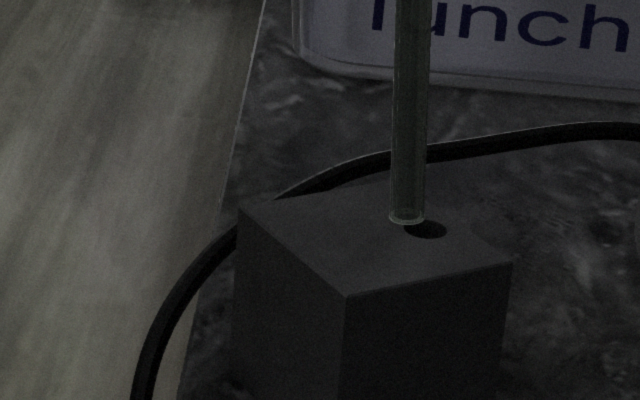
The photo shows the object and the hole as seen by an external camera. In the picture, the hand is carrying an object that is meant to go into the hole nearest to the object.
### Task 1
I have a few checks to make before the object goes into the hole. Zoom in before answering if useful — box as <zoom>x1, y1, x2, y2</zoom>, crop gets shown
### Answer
<zoom>310, 90, 480, 260</zoom>
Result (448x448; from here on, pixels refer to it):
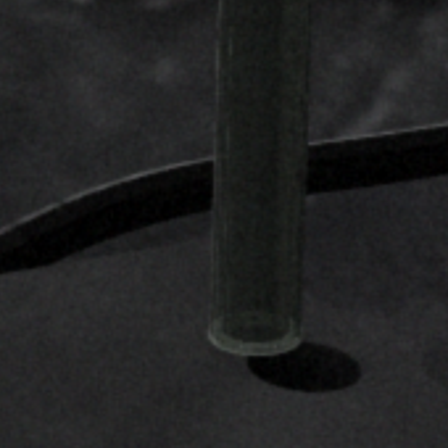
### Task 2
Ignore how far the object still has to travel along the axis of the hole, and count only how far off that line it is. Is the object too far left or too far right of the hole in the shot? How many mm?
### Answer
Left, 5.5 mm
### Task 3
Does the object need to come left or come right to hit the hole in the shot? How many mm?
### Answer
Right, 5.5 mm
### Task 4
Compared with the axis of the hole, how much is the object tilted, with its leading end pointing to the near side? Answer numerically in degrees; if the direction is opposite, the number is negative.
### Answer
1
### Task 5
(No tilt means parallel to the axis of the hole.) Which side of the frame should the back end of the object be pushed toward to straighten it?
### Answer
Right
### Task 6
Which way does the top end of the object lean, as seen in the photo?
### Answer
Left
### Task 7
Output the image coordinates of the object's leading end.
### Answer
(254, 337)
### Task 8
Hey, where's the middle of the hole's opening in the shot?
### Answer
(304, 366)
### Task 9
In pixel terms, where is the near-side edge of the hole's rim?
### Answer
(302, 391)
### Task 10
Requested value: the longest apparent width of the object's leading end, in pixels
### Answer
93 px
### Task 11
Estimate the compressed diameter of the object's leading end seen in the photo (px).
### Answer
37 px
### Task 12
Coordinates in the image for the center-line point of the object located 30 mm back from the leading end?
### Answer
(263, 69)
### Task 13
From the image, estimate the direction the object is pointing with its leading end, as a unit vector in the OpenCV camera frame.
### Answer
[-0.01, 0.92, 0.39]
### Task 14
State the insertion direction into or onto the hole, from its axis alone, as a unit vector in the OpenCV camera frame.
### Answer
[-0.07, 0.91, 0.41]
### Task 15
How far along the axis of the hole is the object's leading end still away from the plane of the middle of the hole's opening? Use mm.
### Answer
2.2 mm
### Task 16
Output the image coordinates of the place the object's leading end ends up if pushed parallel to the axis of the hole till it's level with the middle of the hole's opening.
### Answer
(252, 356)
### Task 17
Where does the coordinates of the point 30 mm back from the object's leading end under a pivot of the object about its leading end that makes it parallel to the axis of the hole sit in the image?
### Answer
(282, 73)
